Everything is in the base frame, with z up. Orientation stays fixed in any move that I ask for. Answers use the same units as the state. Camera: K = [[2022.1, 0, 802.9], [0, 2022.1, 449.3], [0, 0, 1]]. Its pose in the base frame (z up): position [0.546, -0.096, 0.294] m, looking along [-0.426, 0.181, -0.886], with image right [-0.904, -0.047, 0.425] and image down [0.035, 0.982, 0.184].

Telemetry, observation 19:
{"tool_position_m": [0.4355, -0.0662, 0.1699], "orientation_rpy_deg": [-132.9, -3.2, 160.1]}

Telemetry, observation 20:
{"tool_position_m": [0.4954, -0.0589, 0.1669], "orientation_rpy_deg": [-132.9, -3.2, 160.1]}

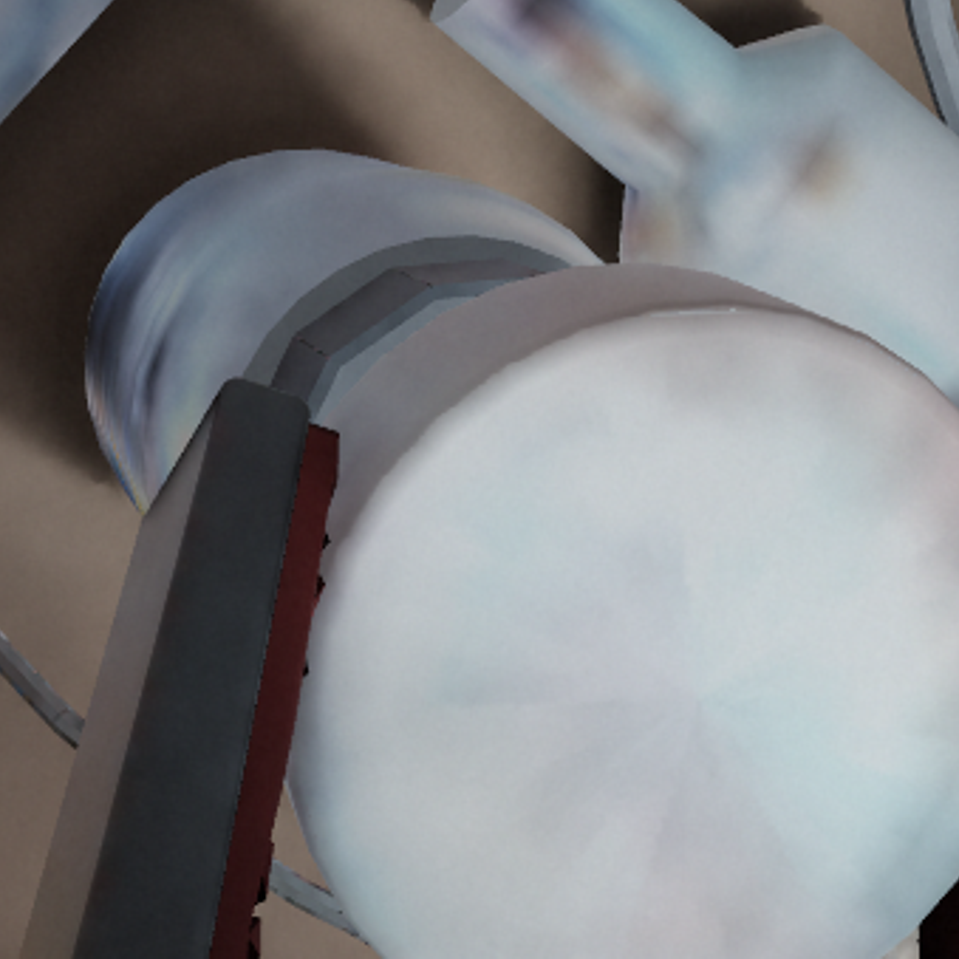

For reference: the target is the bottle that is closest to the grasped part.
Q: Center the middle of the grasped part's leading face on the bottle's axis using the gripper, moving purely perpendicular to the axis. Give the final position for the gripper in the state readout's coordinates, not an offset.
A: [0.4873, -0.0553, 0.1669]
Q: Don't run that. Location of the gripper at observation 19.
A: [0.4355, -0.0662, 0.1699]
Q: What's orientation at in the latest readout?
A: [-132.9, -3.2, 160.1]
